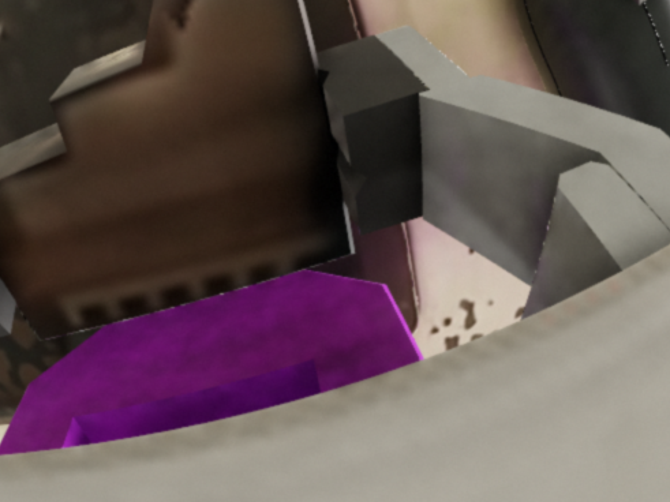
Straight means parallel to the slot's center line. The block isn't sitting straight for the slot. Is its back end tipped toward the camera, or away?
Toward
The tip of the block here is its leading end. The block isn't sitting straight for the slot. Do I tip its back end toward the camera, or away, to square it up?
Away
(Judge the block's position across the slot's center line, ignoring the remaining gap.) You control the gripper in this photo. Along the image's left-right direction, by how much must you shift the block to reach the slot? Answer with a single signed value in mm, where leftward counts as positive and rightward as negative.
+12 mm
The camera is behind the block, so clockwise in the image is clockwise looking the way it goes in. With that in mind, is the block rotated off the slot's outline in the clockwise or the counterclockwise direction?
It's rotated off in the counterclockwise direction.
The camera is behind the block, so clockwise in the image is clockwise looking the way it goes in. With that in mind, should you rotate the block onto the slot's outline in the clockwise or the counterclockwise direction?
Rotate it in the clockwise direction.
